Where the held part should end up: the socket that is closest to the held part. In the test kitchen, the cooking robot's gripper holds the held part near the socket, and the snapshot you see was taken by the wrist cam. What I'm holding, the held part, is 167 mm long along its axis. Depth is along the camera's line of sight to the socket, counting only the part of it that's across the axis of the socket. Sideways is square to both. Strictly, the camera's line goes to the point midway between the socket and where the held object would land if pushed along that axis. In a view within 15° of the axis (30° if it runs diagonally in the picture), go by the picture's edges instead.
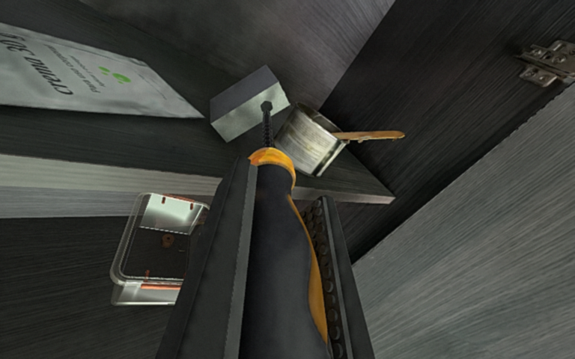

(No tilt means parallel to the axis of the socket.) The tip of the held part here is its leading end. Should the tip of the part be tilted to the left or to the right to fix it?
The tip should be tilted to the left.
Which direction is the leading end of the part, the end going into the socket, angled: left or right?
right
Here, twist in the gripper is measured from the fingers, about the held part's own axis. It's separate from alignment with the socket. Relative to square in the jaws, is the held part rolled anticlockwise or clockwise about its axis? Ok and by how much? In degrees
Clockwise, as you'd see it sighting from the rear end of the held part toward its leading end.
Unclear from this view: probably between 20.0° clockwise and 12.0° anticlockwise. I'd look again from closer, or from another side.
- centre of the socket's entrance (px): (266, 106)
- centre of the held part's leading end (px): (266, 110)
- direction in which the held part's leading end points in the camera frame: [-0.08, -0.66, 0.74]
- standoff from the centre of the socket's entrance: 4.3 mm
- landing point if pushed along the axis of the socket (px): (265, 108)
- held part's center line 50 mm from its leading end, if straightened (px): (283, 145)
